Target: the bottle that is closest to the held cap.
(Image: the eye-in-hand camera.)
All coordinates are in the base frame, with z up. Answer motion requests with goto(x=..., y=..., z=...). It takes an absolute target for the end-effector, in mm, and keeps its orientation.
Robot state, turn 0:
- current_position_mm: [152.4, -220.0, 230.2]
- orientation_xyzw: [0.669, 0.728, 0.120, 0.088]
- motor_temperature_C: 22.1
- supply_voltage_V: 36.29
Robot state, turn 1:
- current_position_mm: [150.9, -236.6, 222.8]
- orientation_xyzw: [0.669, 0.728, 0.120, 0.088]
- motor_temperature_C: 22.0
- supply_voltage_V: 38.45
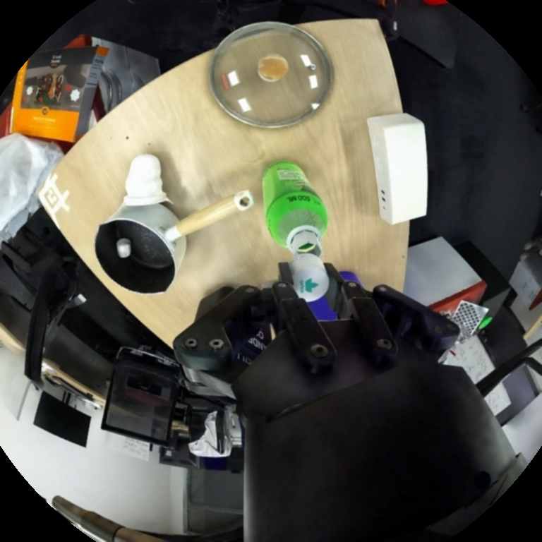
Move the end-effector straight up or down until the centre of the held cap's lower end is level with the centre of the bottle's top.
goto(x=150.9, y=-236.6, z=205.1)
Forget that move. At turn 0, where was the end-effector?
[152.4, -220.0, 230.2]
